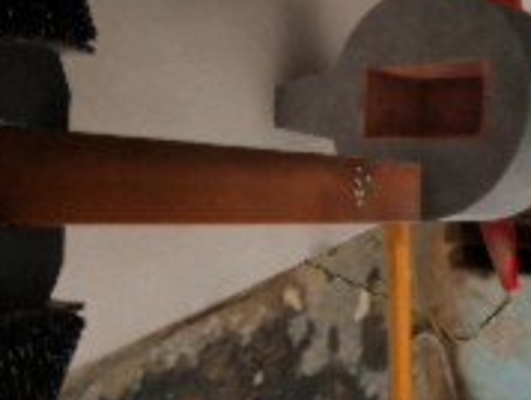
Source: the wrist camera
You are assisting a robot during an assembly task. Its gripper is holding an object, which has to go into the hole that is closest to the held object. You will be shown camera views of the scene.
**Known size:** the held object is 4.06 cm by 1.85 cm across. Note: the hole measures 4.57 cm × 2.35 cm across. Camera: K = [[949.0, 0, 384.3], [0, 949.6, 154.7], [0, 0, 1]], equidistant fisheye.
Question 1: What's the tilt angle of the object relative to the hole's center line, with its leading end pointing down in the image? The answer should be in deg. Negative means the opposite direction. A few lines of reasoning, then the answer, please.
Leading end at (365, 191)
50 mm back along its center line: (263, 187)
If it were straight, that would be at (256, 187)
The difference has a component of 1.6 px up in the image
At about 3.67 px/mm, that's 1.6 / 3.67 = 0.4 mm
Its tail end leans asin(0.4 / 50) = 0° that way
=> 0
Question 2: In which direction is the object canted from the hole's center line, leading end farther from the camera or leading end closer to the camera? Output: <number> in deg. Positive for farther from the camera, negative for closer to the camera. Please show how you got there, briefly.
Leading end at (365, 191)
50 mm back along its center line: (263, 187)
If it were straight, that would be at (256, 187)
The difference has a component of 6.8 px closer to the camera
At about 2.68 px/mm, that's 6.8 / 2.68 = 2.5 mm
Its tail end leans asin(2.5 / 50) = 3° that way, so its leading end points farther from the camera
=> 3
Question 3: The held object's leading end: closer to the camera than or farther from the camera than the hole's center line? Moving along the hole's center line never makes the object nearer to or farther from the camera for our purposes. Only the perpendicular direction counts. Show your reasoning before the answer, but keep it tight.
Leading end at (365, 191), hole at (421, 100)
Gap along the axis ≈ 16.5 mm
Pushed straight in, it lands at (395, 192)
Its miss has a component of 16.9 px farther from the camera
Scale that way ≈ 2.53 px/mm
Offset = 16.9 / 2.53 = 6.7 mm
=> farther
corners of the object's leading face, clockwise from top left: (315, 161), (421, 162), (419, 223), (313, 218)
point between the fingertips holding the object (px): (47, 176)
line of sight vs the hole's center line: 34°
